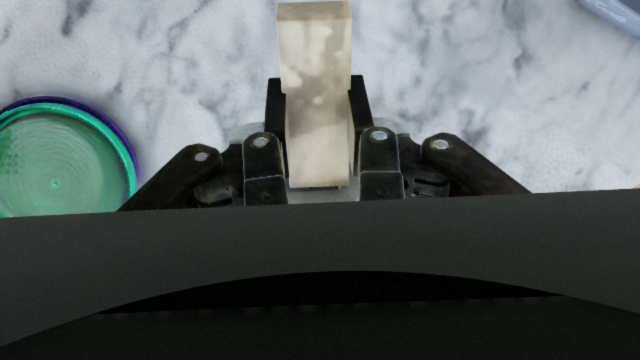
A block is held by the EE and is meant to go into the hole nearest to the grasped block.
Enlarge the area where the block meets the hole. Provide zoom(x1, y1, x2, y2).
zoom(190, 30, 450, 290)
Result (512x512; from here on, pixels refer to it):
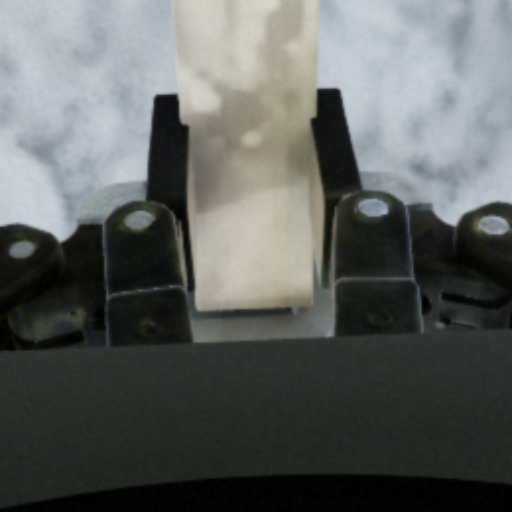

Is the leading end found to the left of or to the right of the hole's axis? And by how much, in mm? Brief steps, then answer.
Leading end at [253, 287], hole at [235, 290]
Gap along the axis ≈ 1.2 mm
Pushed straight in, it lands at [253, 291]
Its miss has a component of 18.1 px to the right
Scale that way ≈ 4.48 px/mm
Offset = 18.1 / 4.48 = 4.0 mm
Answer: right, 4.0 mm

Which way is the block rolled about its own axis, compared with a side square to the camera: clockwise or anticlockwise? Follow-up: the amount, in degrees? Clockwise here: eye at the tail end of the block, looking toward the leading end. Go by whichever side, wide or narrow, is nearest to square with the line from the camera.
anticlockwise, 1 degree

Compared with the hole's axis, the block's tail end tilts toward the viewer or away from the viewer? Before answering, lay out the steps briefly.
If it were straight, the block would be seen about 44° from end-on
It's seen about 48° from end-on
Its tail end leans 48 - 44 = 4° away from the viewer, so its leading end points toward the viewer
Answer: away

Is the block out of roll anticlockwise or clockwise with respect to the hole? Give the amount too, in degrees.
clockwise, 2 degrees

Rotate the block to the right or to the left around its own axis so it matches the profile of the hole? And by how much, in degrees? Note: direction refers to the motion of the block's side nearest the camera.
right, 2 degrees

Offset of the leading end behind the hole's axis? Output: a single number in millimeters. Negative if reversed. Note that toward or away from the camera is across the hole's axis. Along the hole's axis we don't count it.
-0.4

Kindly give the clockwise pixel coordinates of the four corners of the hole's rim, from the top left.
[175, 268], [291, 261], [298, 313], [175, 321]

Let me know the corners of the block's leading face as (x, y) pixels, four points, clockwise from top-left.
[197, 268], [307, 264], [312, 307], [196, 312]

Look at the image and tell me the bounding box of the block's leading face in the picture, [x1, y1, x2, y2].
[196, 264, 312, 312]

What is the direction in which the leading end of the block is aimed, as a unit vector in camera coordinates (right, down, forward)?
[0.02, 0.74, 0.67]

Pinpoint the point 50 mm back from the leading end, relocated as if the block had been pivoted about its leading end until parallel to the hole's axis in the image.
[248, 101]
